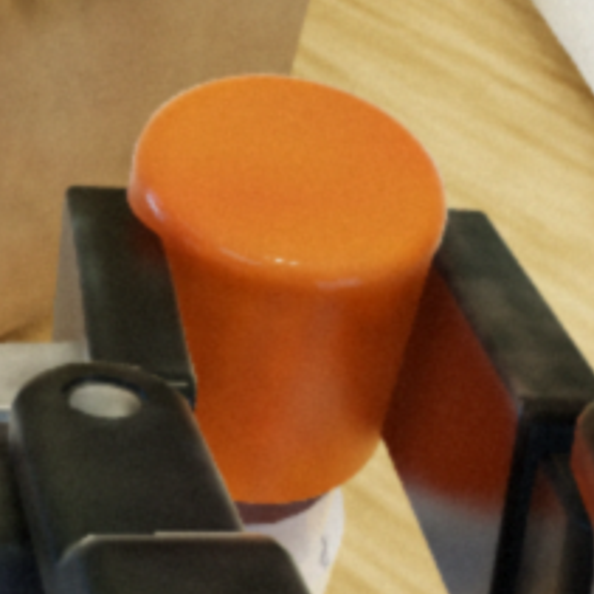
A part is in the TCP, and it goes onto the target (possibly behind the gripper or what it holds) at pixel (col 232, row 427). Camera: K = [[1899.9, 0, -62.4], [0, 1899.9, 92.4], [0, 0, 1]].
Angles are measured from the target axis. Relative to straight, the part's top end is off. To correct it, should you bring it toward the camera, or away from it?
toward

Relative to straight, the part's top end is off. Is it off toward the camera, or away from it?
away
